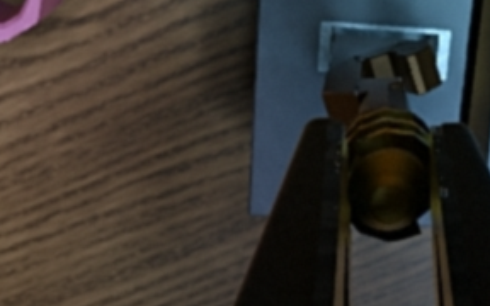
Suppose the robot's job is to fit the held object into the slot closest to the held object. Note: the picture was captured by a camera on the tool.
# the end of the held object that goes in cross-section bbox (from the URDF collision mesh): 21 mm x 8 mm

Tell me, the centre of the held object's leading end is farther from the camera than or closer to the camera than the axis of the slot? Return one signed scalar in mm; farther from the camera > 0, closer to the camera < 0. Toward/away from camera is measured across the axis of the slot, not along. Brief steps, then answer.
Leading end at (383, 67), slot at (384, 51)
Gap along the axis ≈ 1.4 mm
Pushed straight in, it lands at (383, 64)
Its miss has a component of 13.7 px farther from the camera
Scale that way ≈ 4.62 px/mm
Offset = 13.7 / 4.62 = 3.0 mm
Final answer: +3.0

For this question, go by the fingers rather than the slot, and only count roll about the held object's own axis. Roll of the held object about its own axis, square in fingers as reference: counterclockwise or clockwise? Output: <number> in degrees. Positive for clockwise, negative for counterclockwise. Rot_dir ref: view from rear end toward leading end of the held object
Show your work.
Across its leading end, its midline runs from (350, 77) to (416, 57)
Square in the fingers, that would run from (349, 68) to (418, 65)
So it's rolled about 15° counterclockwise
Final answer: -15

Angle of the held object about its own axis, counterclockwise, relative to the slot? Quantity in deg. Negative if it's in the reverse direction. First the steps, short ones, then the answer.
Across its leading end, its midline runs from (350, 77) to (416, 57)
Matched to the slot, that would run from (349, 64) to (418, 69)
So it's rolled about 22° counterclockwise
Final answer: +22

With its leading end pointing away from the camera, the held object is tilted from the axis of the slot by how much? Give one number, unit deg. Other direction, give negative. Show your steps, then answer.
Leading end at (383, 67)
50 mm back along its center line: (386, 141)
If it were straight, that would be at (385, 186)
The difference has a component of 43.4 px closer to the camera
At about 6.2 px/mm, that's 43.4 / 6.2 = 7.0 mm
Its rear end leans asin(7.0 / 50) = 8° that way, so its leading end points farther from the camera
Final answer: +8

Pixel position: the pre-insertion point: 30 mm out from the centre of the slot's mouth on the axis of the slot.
(384, 109)

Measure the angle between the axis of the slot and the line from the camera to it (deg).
19

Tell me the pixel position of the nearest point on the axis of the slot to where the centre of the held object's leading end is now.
(384, 53)
